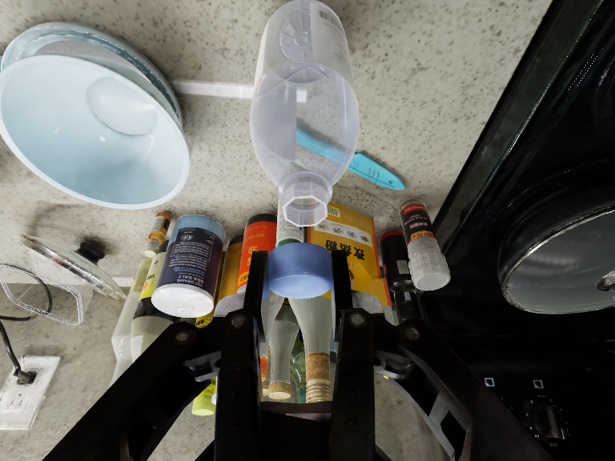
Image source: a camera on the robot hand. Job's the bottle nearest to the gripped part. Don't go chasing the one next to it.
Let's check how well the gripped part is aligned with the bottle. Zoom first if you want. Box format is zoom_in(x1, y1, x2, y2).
zoom_in(190, 130, 340, 280)
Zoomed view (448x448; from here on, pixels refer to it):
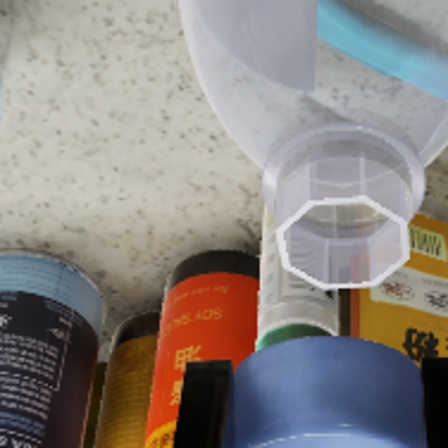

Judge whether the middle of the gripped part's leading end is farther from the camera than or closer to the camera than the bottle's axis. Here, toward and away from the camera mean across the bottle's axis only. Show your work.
Leading end at [328, 384], bottle at [343, 245]
Gap along the axis ≈ 35.5 mm
Pushed straight on, it lands at [328, 232]
Its miss has a component of 13.0 px closer to the camera
Scale that way ≈ 3.68 px/mm
Offset = 13.0 / 3.68 = 3.5 mm
So: Closer

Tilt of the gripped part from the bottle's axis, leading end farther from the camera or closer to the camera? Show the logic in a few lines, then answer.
If it were straight, the gripped part would be seen about 54° from end-on
It's seen about 61° from end-on
Its back end leans 61 - 54 = 7° farther from the camera, so its leading end points closer to the camera
So: Closer
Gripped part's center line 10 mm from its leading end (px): [328, 439]
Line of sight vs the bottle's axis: 46°
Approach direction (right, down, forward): [-0.01, -0.76, 0.65]
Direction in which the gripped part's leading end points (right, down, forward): [-0.01, -0.84, 0.55]
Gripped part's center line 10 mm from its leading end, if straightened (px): [327, 435]
